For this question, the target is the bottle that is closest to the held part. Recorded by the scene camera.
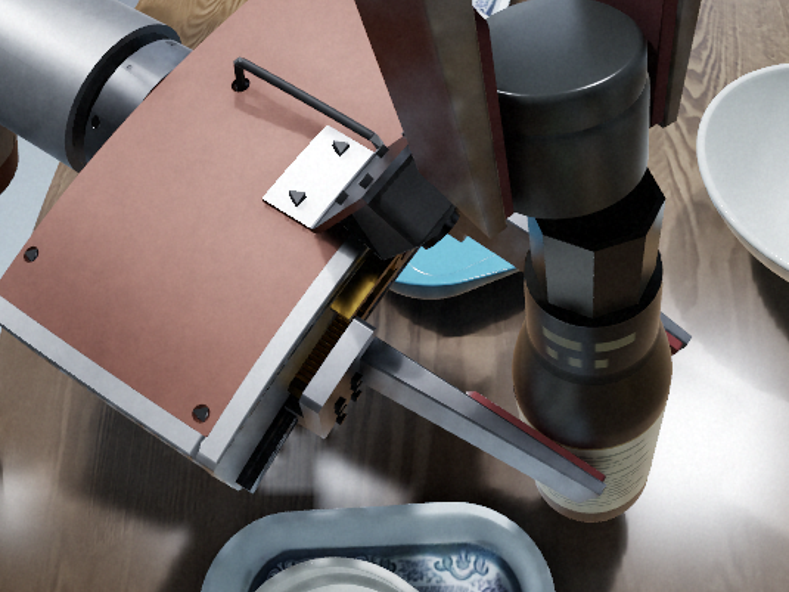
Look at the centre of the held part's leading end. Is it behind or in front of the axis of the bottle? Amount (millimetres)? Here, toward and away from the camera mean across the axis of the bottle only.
behind, 5.6 mm

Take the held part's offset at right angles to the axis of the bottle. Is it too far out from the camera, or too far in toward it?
Too far out from the camera, 5.6 mm.

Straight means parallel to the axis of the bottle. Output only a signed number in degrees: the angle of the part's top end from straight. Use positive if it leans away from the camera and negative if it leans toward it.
3

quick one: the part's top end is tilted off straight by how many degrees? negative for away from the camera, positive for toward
-3°

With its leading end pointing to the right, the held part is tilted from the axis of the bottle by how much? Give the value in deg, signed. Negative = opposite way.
3

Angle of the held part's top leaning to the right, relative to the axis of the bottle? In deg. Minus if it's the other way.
-3

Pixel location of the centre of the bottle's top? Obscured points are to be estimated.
(595, 196)

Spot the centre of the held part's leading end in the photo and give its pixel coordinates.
(562, 156)

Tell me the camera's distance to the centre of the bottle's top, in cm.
14.1 cm

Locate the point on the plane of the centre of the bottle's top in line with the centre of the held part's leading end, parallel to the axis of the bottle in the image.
(562, 174)
